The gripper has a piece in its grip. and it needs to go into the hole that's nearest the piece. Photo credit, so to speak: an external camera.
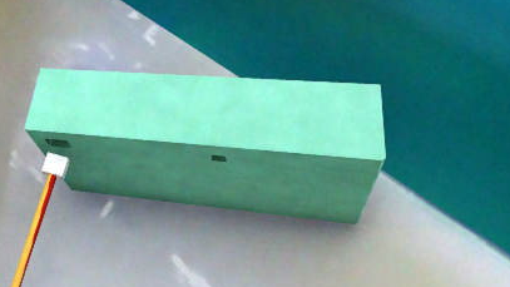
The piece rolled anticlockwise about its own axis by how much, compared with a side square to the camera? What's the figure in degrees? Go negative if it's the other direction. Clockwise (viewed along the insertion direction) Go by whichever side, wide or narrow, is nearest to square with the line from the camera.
14
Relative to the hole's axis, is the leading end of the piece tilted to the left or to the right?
right
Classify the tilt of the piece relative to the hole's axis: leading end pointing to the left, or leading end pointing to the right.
right
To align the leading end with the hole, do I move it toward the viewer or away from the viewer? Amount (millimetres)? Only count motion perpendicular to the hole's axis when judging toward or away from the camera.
toward, 3 mm
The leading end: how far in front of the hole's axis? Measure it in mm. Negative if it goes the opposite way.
-3
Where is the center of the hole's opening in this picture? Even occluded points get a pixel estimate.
(58, 143)
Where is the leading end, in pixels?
(59, 156)
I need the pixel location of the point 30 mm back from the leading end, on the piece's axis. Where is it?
(17, 273)
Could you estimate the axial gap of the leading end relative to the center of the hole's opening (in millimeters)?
2 mm
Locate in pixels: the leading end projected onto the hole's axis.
(56, 152)
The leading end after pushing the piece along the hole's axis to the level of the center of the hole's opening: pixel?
(61, 148)
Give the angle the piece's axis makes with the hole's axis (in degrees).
6°
